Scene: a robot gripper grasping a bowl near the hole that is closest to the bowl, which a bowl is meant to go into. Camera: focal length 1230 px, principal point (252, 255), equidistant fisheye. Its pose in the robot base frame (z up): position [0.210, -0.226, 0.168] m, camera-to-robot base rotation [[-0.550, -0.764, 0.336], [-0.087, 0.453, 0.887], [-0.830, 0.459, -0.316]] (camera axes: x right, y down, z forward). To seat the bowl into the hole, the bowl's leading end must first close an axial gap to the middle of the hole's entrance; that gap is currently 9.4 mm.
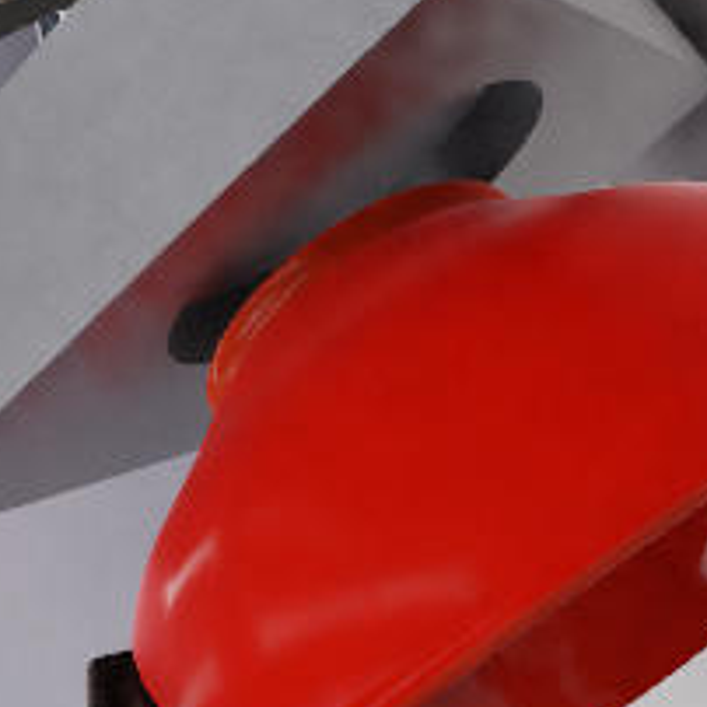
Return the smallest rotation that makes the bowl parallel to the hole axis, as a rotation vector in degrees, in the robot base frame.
[0, -5, -15]
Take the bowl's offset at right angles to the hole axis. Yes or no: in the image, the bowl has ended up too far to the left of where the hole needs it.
Yes
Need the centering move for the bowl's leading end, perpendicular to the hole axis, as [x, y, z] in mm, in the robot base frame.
[-0.2, -2.9, -5.2]
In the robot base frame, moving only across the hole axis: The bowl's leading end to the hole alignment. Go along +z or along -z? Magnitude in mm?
-z, 5.2 mm
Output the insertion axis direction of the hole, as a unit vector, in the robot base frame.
[1.00, -0.06, 0.00]
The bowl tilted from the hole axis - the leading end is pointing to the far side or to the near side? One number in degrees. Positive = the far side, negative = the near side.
16
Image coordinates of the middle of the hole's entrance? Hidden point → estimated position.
(361, 230)
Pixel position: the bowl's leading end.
(365, 312)
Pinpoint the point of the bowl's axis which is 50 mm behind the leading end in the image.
(582, 612)
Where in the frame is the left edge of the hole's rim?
(178, 362)
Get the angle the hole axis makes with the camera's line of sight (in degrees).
75°
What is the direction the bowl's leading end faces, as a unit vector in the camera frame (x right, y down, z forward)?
[-0.48, -0.70, 0.53]
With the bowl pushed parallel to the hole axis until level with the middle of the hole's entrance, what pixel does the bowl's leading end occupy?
(327, 257)
